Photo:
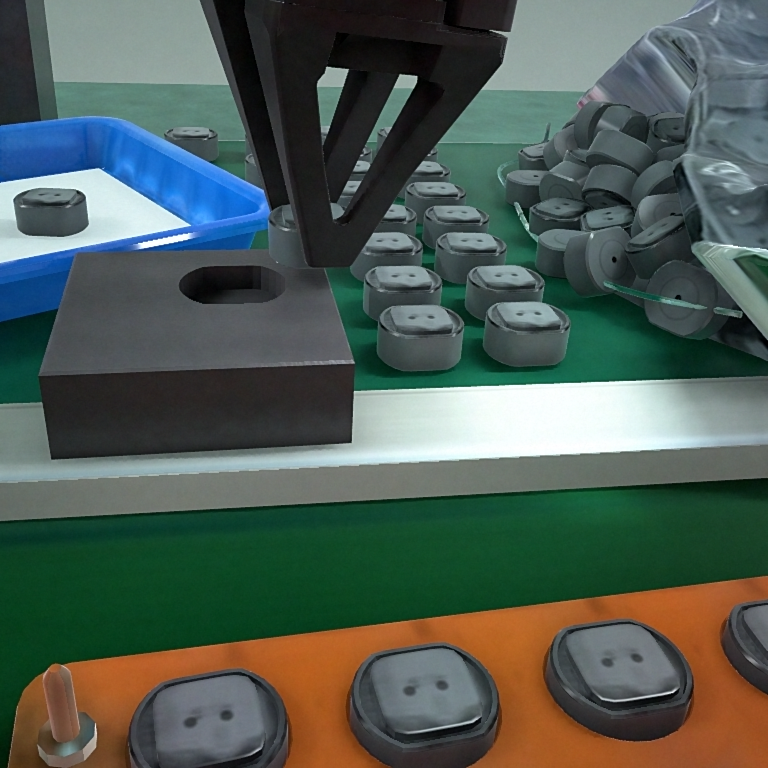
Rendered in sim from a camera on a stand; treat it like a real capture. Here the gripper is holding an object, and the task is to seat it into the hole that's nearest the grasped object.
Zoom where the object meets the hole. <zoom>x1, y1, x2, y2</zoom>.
<zoom>70, 100, 540, 570</zoom>
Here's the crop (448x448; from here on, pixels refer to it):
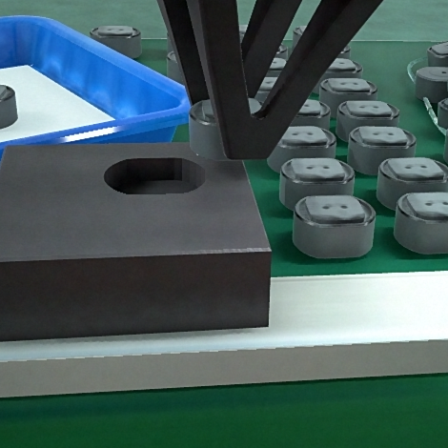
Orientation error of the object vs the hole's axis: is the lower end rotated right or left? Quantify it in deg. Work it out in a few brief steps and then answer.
Lower end at [232, 147]
10 mm back along its center line: [232, 118]
If it were straight, that would be at [232, 118]
The difference has a component of 0.6 px left
At about 3.1 px/mm, that's 0.6 / 3.1 = 0.2 mm
Its rear end leans asin(0.2 / 10) = 1° that way, so its lower end points right
Final answer: right, 1°
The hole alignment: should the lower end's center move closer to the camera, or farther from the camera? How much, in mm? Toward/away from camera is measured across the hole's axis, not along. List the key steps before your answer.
Lower end at [232, 147], hole at [155, 175]
Gap along the axis ≈ 6.0 mm
Pushed straight in, it lands at [232, 164]
Its miss has a component of 11.0 px farther from the camera
Scale that way ≈ 1.21 px/mm
Offset = 11.0 / 1.21 = 9.1 mm
Final answer: closer, 9.1 mm
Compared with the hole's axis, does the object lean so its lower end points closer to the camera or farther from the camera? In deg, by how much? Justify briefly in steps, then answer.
If it were straight, the object would be seen about 68° from end-on
It's seen about 68° from end-on
Its rear end leans 68 - 68 = 0°
Final answer: 0°
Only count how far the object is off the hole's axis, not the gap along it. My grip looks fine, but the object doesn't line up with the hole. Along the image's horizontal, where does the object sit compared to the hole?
To the right of it.
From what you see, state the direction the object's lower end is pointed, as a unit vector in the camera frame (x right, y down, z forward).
[-0.03, 0.86, 0.51]
